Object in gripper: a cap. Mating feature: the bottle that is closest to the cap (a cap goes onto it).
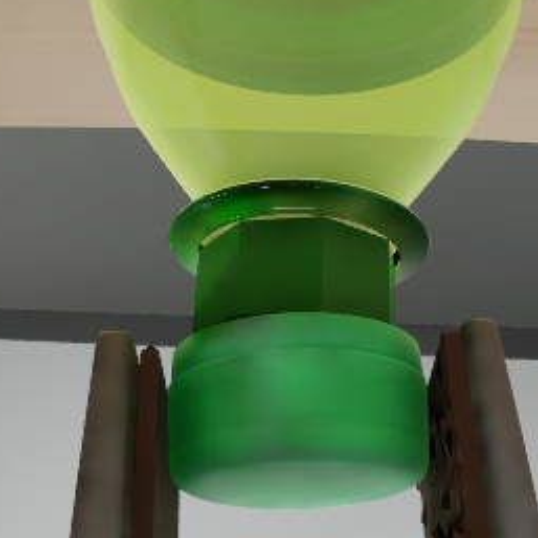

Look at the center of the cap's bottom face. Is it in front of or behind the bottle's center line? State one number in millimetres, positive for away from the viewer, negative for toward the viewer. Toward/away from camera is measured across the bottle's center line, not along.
-0.5
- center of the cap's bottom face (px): [296, 359]
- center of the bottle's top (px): [296, 349]
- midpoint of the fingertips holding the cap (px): [296, 391]
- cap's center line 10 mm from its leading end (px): [298, 442]
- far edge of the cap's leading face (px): [294, 397]
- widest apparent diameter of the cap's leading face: 249 px
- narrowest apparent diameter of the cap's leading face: 85 px
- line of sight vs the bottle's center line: 70°
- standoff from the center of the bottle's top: 1.4 mm
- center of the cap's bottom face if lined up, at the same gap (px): [295, 361]
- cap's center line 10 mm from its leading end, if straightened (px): [293, 442]
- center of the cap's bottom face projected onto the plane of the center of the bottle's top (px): [296, 348]
